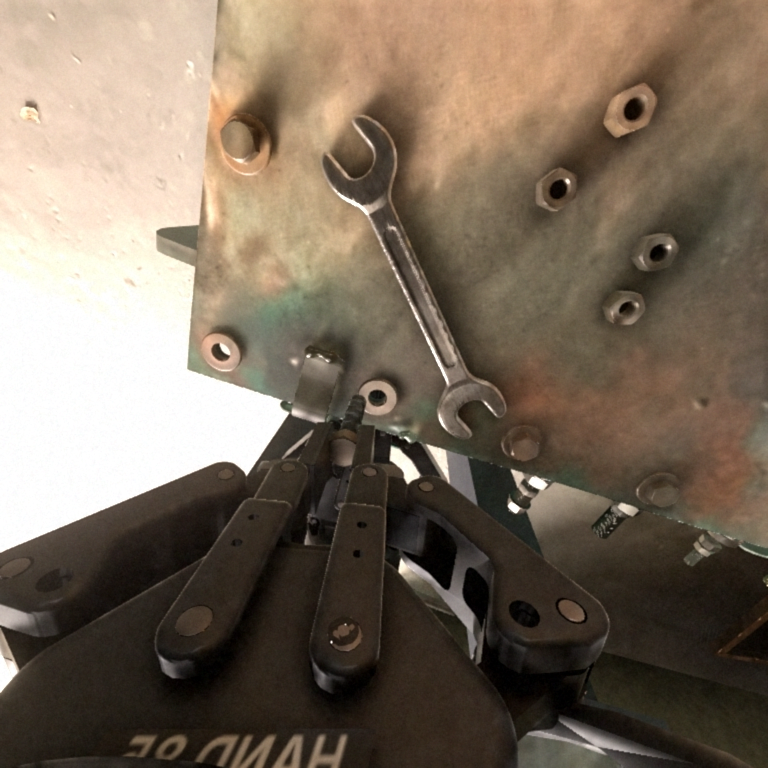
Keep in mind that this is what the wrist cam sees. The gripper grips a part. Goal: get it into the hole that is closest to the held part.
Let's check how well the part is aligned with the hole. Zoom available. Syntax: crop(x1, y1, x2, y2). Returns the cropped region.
crop(310, 340, 410, 440)
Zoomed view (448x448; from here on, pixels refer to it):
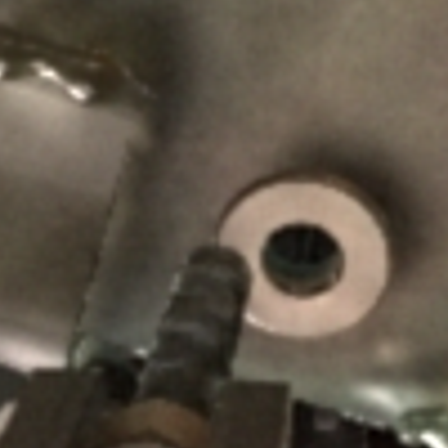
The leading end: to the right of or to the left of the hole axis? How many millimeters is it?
10 mm left
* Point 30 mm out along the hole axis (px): (274, 379)
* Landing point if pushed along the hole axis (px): (232, 227)
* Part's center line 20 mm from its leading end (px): (191, 359)
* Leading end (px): (217, 274)
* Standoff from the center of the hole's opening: 13 mm
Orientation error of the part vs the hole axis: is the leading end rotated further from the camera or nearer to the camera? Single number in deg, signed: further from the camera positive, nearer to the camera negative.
-1
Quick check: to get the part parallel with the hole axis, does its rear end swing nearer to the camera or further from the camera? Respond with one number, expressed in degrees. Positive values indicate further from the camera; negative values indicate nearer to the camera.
-1
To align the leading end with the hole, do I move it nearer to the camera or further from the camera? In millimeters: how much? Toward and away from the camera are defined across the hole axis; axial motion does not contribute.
2 mm further
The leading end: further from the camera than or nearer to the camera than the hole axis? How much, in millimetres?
2 mm nearer
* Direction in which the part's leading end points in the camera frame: [0.08, -0.43, 0.90]
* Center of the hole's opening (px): (302, 260)
